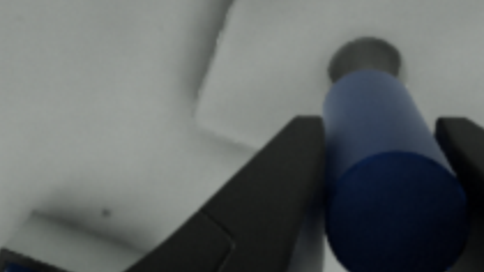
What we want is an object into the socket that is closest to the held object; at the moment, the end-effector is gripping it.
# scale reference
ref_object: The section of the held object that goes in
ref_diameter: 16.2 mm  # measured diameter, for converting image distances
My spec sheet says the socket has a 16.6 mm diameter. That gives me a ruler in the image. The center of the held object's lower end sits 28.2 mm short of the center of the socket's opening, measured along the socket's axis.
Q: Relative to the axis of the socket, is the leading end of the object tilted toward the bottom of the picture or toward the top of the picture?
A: Down

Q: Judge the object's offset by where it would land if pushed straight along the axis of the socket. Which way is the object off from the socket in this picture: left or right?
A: left

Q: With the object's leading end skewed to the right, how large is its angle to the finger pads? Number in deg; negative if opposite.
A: 1
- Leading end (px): (368, 114)
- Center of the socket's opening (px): (367, 76)
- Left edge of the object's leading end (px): (321, 113)
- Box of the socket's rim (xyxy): [327, 37, 407, 115]
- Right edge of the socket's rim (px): (407, 76)
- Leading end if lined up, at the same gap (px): (377, 112)
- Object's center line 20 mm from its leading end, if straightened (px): (376, 150)
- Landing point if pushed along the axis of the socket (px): (359, 77)
